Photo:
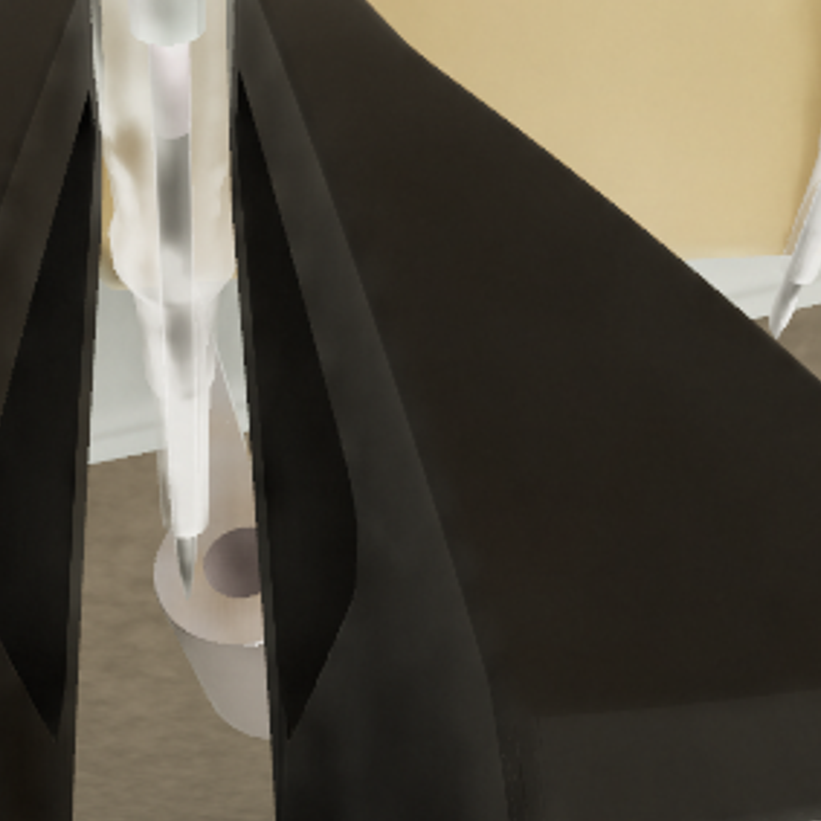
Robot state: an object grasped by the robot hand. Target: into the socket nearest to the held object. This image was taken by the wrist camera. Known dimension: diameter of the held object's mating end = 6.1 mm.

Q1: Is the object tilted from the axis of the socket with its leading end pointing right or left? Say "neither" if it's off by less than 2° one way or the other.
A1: Left
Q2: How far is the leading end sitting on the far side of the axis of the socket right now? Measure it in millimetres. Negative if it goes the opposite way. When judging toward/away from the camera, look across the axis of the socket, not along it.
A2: -3.2
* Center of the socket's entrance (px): [244, 561]
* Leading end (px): [187, 587]
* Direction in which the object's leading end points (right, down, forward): [0.03, 0.66, 0.75]
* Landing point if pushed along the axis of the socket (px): [194, 602]
